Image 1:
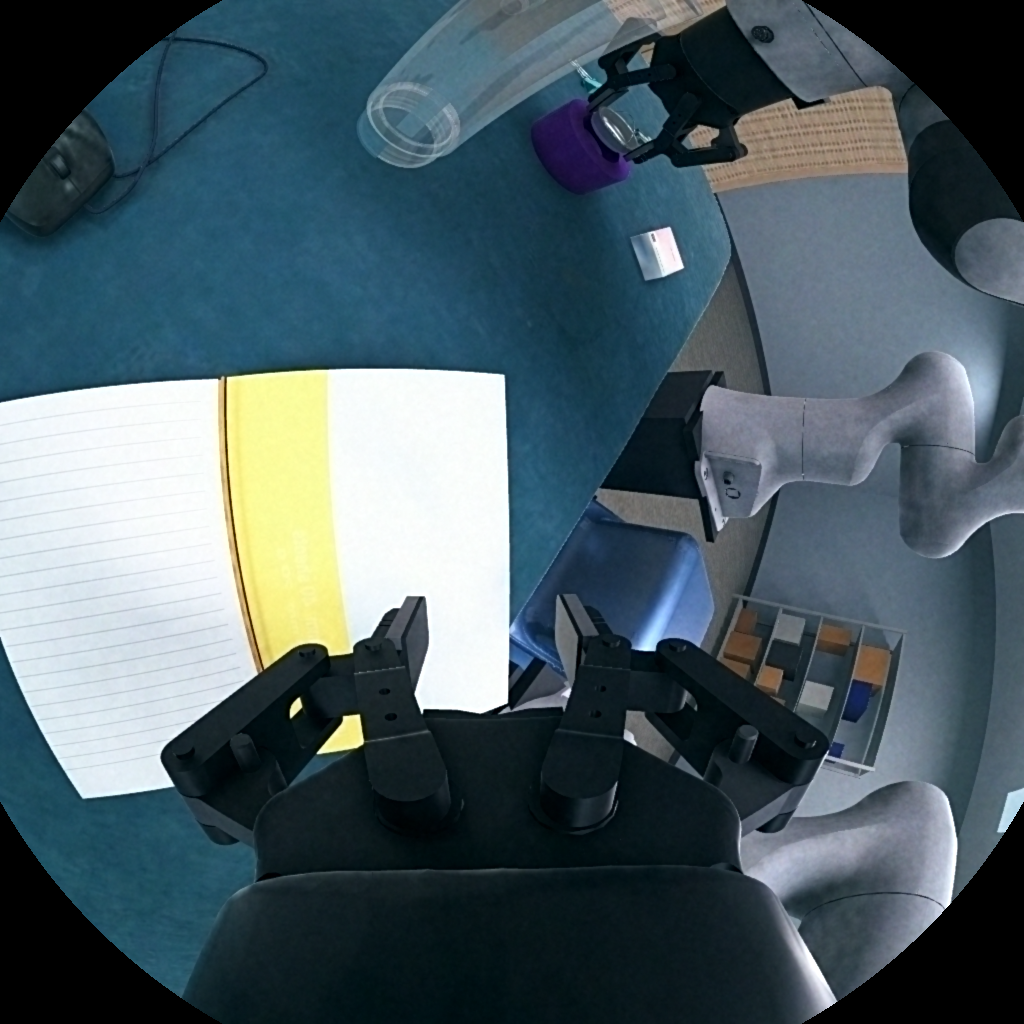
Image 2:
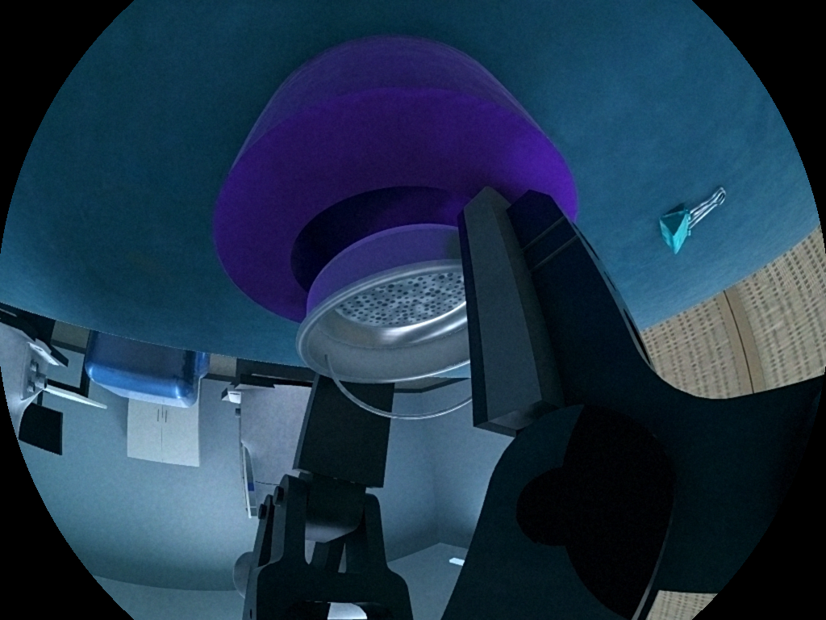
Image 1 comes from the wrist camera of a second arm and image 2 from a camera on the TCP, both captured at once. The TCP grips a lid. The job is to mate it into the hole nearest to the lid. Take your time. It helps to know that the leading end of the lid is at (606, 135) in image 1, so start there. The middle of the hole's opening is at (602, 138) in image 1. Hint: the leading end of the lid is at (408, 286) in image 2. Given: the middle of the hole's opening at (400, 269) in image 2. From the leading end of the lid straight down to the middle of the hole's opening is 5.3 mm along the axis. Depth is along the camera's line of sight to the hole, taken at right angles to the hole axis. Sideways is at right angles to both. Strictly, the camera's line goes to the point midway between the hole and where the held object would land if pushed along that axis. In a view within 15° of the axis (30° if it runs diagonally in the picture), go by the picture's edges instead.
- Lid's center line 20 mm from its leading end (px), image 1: (624, 125)
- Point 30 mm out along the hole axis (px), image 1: (630, 126)
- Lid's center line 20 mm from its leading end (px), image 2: (425, 365)
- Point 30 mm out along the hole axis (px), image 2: (414, 391)
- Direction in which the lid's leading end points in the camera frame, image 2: [-0.19, -0.85, 0.50]
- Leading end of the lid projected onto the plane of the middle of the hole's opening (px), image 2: (405, 268)
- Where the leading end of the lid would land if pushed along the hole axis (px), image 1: (601, 137)
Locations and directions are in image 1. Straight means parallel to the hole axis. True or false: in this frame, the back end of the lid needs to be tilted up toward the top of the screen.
False
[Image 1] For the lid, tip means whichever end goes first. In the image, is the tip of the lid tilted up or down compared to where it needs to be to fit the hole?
down
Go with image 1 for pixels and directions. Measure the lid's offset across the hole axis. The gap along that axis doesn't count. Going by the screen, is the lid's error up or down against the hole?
The error is up on the screen.
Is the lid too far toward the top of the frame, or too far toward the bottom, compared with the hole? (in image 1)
Too far toward the top
